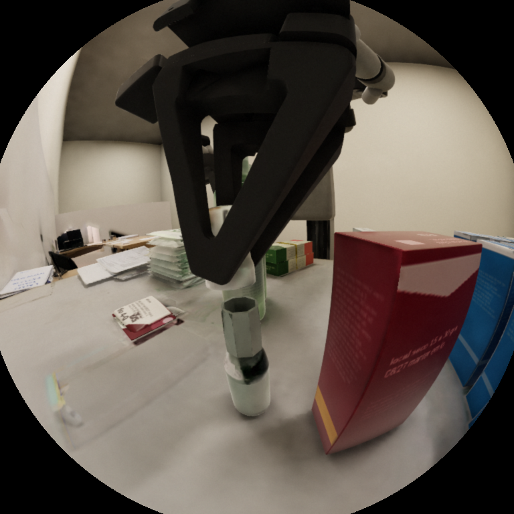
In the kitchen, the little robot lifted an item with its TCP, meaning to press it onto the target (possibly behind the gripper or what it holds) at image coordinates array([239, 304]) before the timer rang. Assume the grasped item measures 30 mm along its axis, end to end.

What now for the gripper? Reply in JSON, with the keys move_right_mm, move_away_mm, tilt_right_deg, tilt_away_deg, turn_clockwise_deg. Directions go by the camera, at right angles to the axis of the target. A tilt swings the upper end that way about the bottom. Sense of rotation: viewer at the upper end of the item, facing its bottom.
{"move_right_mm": 2.6, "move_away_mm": 1.2, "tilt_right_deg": 1, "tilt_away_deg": -9, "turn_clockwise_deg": 0}

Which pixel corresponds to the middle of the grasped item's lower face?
(230, 284)

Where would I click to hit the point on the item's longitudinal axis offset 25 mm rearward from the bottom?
(224, 221)

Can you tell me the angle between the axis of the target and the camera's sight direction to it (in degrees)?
63°

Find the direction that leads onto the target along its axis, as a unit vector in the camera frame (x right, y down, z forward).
[0.06, 0.97, 0.22]

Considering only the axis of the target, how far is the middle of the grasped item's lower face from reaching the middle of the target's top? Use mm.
10 mm

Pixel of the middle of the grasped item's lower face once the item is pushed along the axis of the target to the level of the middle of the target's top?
(233, 306)
